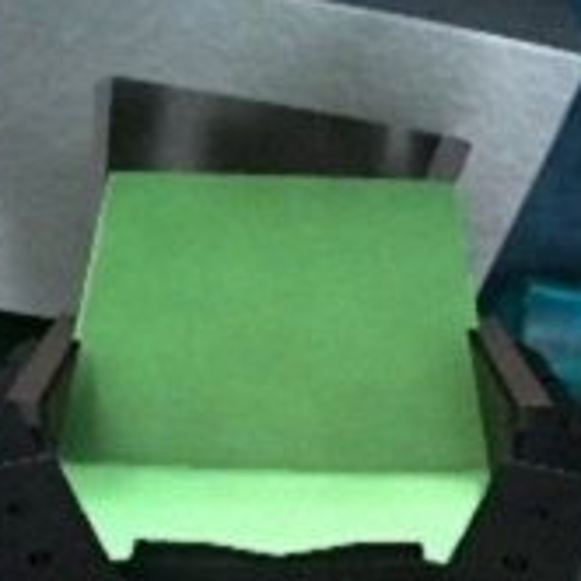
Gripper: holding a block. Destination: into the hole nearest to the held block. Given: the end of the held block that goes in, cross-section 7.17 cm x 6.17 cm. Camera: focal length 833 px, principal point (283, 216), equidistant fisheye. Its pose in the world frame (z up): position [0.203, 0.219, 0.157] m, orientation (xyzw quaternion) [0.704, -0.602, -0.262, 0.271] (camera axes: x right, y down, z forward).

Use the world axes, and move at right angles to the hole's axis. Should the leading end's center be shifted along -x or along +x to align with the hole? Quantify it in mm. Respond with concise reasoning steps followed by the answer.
Move right ≈ -4.7 mm, along [0.07, -1.00, 0.00]
Move farther from the camera ≈ -10.4 mm, along [-1.00, -0.07, 0.00]
x: -4.7 × 0.07 + -10.4 × -1.0 = 10.1 mm
=> 10.1 mm +x

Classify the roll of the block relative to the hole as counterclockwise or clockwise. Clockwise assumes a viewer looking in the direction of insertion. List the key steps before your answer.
Across its leading end, its midline runs from (124, 263) to (434, 275)
Matched to the hole, that would run from (123, 246) to (428, 291)
So it's rolled about 9° counterclockwise
=> Counterclockwise

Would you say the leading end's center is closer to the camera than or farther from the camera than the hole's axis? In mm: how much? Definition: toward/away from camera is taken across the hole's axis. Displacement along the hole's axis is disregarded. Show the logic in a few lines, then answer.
Leading end at (278, 270), hole at (260, 225)
Gap along the axis ≈ 3.5 mm
Pushed straight in, it lands at (279, 258)
Its miss has a component of 32.1 px farther from the camera
Scale that way ≈ 3.09 px/mm
Offset = 32.1 / 3.09 = 10.4 mm
=> 10.4 mm farther

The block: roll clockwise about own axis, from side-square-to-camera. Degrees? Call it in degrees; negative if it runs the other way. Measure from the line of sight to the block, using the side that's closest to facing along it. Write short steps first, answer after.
Across its leading end, its midline runs from (124, 263) to (434, 275)
Square to the camera, that would run from (123, 259) to (433, 279)
So it's rolled about 2° counterclockwise
=> -2

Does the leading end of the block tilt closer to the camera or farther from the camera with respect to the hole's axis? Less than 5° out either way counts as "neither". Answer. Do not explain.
neither

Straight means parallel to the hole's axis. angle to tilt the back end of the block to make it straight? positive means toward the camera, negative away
+2°

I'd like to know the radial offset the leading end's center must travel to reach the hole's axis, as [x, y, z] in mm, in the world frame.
[10.0, 5.5, 0.0]

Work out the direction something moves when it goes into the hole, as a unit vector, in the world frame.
[0.00, 0.00, -1.00]

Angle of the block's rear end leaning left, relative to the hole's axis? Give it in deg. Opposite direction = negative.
0

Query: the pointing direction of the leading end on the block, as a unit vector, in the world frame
[0.03, 0.00, -1.00]

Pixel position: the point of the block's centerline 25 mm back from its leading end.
(272, 361)
